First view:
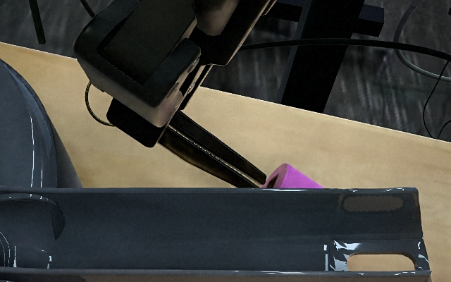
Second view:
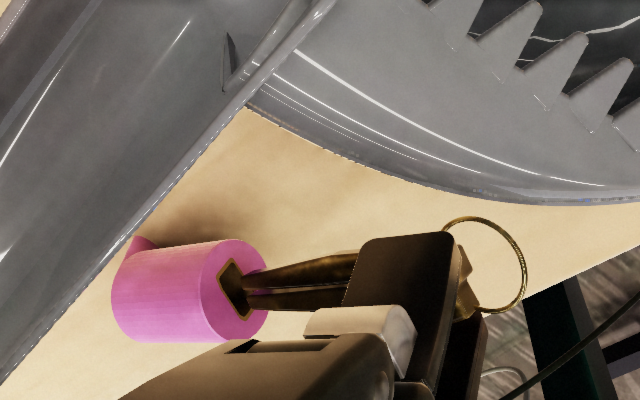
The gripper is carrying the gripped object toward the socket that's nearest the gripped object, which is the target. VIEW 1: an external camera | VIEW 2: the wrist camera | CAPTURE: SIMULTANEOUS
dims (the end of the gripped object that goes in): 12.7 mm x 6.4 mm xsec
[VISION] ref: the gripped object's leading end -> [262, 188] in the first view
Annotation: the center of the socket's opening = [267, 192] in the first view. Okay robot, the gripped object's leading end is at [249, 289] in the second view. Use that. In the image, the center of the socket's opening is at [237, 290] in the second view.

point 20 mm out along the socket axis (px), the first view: [225, 165]
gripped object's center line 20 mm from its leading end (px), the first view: [221, 161]
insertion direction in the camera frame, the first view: [0.83, 0.54, 0.15]
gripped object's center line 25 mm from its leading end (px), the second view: [320, 285]
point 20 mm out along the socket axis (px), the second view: [293, 286]
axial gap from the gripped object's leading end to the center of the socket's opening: 2.1 mm
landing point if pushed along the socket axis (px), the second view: [243, 289]
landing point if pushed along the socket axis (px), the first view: [266, 191]
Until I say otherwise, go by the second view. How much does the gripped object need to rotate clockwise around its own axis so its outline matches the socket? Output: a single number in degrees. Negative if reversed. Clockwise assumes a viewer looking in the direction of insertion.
-21.8
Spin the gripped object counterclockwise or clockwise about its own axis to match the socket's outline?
counterclockwise
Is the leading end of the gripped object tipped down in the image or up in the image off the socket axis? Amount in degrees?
up, 0.9 deg
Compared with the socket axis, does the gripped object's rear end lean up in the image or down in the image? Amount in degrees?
down, 0.9 deg
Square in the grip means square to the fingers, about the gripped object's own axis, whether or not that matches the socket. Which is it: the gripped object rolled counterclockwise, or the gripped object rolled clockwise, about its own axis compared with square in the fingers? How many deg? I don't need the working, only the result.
clockwise, 27.0 deg
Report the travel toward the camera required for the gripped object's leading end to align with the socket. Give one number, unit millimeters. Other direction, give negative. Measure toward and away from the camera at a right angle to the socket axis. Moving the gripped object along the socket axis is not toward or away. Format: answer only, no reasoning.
2.3
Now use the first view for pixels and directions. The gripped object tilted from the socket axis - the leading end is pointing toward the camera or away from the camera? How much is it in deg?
away, 0.6 deg
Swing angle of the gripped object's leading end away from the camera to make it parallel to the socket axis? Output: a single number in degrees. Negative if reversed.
-0.6
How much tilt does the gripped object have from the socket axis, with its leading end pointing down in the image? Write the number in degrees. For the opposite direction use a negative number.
0.8
